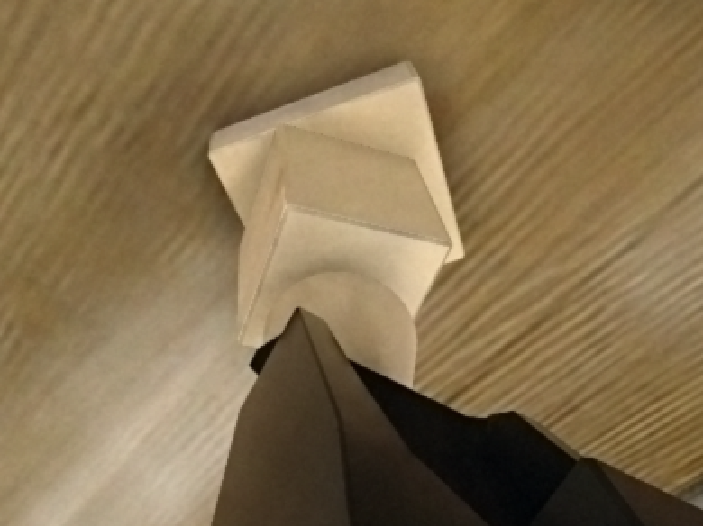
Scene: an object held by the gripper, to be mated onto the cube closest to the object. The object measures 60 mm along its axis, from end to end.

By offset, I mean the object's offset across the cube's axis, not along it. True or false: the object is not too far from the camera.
False
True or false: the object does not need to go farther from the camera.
True
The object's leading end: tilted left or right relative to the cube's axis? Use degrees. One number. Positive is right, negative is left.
+4.8
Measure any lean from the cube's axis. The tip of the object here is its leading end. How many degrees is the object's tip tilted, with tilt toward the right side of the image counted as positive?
4.8°
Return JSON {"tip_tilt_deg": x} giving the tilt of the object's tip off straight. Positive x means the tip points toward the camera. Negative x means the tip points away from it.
{"tip_tilt_deg": -19.3}
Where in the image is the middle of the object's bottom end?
(339, 342)
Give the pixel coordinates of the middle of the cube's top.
(341, 298)
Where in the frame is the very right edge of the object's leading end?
(416, 331)
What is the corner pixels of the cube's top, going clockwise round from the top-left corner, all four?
(284, 204), (458, 244), (386, 372), (235, 347)
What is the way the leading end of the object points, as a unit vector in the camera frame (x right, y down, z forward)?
[0.06, -0.32, 0.95]
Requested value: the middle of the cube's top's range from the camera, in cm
10.4 cm
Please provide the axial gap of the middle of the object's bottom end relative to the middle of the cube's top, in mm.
9.4 mm
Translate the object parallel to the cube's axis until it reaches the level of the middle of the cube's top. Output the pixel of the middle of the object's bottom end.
(332, 303)
